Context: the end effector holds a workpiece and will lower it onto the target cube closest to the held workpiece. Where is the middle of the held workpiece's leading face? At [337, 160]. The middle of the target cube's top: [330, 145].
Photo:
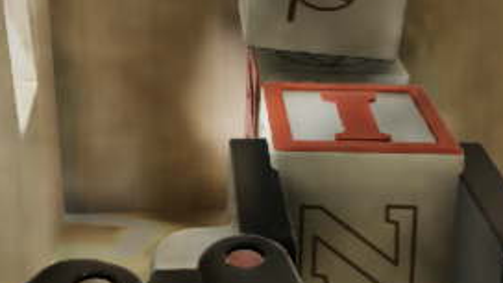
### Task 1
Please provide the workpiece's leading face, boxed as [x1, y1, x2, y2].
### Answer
[254, 79, 424, 237]
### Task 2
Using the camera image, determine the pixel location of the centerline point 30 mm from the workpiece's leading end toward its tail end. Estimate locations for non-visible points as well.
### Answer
[364, 242]
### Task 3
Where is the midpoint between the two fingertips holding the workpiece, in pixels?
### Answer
[349, 196]
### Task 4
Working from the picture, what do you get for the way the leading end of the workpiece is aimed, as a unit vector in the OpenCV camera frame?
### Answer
[-0.01, -0.25, 0.97]
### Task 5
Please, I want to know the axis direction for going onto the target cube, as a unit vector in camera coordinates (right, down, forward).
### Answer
[0.00, -0.25, 0.97]
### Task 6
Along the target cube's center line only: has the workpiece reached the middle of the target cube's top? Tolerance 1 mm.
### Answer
No
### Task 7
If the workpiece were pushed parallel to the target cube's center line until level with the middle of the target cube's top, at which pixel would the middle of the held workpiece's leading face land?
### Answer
[327, 129]
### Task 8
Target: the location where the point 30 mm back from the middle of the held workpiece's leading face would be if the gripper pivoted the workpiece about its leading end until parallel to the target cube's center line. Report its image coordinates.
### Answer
[362, 243]
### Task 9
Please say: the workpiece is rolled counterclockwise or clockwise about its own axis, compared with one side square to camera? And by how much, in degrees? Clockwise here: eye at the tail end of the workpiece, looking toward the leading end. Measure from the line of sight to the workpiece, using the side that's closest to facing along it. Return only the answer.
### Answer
Clockwise, 20 deg
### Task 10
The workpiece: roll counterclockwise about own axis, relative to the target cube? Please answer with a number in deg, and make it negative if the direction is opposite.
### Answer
0
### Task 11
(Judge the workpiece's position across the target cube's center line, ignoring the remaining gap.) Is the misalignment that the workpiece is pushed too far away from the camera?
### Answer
No
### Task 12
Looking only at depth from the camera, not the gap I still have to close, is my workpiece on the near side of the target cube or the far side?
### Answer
It's on the near side.
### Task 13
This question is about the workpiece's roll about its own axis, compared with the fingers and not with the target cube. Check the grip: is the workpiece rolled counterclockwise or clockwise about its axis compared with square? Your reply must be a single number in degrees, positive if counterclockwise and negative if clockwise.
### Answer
-1
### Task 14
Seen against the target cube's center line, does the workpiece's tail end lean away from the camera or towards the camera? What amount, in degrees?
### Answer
0 deg
